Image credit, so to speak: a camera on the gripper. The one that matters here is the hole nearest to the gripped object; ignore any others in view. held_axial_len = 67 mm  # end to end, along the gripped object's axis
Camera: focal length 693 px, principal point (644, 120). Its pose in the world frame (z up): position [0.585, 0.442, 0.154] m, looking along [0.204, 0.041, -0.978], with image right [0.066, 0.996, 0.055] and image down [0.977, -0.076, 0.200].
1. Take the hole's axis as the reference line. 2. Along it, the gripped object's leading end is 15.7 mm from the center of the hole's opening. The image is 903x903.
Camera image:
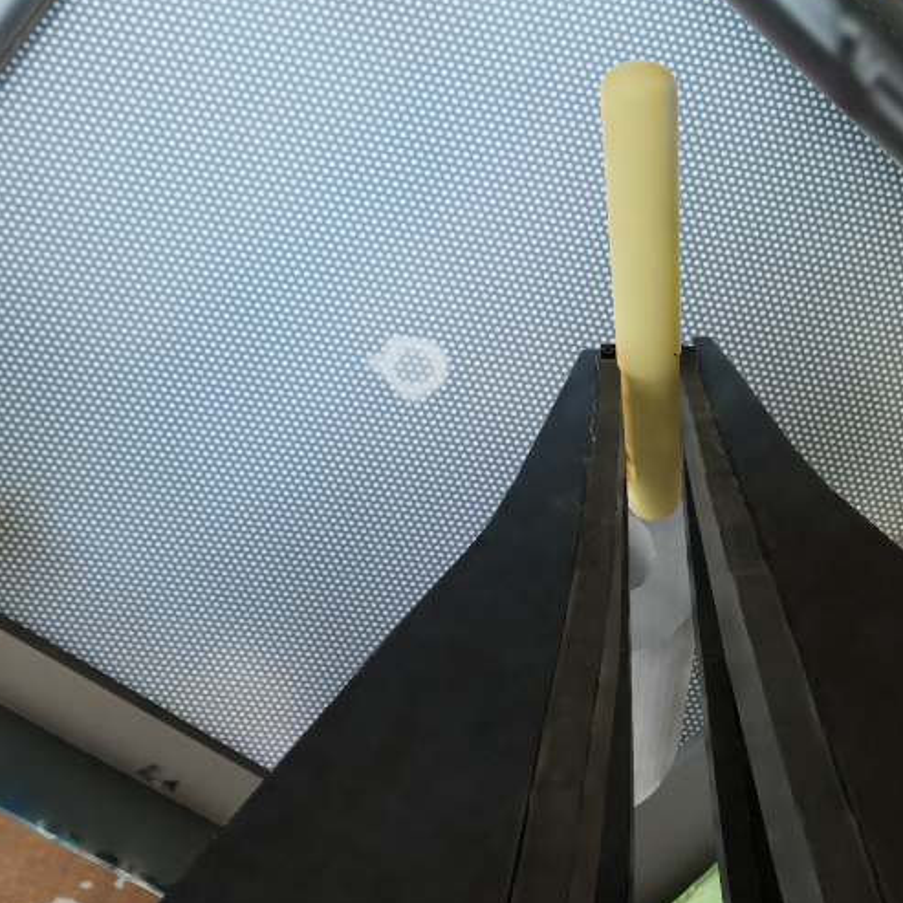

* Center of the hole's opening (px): (614, 550)
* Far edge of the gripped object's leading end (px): (655, 479)
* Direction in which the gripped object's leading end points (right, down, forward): [0.03, 0.90, 0.44]

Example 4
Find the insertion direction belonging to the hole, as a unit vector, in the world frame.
[0.96, -0.11, -0.24]
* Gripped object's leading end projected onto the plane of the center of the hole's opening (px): (646, 571)
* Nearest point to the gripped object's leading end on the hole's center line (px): (619, 482)
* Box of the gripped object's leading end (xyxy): [628, 480, 679, 527]
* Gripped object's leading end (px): (654, 502)

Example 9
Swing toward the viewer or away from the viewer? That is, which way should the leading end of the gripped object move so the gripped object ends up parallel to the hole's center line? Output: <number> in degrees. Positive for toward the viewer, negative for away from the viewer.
1

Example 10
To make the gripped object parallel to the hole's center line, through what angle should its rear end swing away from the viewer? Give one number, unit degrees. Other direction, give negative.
1

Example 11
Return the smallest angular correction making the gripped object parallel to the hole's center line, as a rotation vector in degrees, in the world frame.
[-1, -1, -5]

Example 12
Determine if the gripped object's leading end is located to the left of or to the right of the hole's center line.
Right

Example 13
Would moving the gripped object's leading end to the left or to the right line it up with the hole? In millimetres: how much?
5.3 mm left

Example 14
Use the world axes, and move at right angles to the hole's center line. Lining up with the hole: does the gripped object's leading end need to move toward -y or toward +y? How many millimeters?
4.8 mm -y
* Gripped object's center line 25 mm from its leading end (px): (649, 375)

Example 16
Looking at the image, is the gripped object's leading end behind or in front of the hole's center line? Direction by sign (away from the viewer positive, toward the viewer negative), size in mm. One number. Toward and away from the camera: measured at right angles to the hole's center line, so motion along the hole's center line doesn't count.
-2.6

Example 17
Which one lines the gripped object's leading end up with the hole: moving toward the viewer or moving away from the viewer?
Away

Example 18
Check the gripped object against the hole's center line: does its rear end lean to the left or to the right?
Left

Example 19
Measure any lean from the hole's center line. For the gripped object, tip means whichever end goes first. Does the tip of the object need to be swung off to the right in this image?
No.
